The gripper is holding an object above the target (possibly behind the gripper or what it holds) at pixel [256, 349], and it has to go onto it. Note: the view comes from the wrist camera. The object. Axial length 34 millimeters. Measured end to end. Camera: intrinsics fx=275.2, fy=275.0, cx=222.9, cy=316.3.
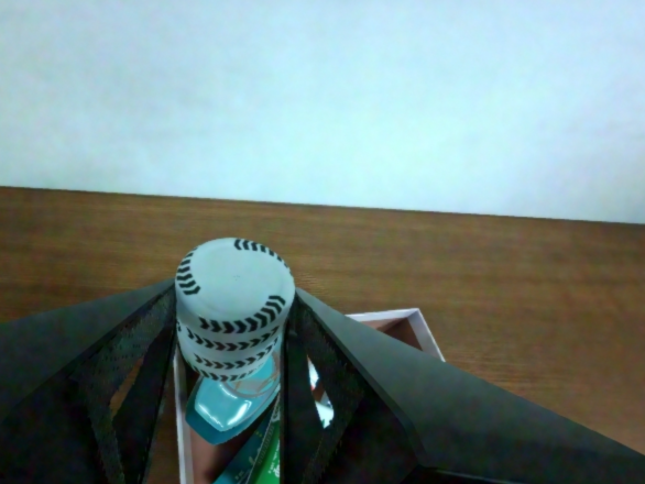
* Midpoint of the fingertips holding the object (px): (232, 299)
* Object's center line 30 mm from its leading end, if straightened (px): (231, 300)
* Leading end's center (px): (225, 339)
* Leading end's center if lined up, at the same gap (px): (261, 340)
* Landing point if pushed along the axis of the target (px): (224, 348)
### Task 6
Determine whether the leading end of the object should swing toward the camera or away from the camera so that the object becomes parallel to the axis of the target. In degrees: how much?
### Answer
Away, 9°
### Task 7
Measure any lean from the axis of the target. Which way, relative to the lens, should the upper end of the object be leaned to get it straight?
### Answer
Toward the lens
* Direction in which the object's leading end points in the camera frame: [-0.07, 0.54, 0.84]
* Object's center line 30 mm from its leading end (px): (234, 285)
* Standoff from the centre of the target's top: 11 mm
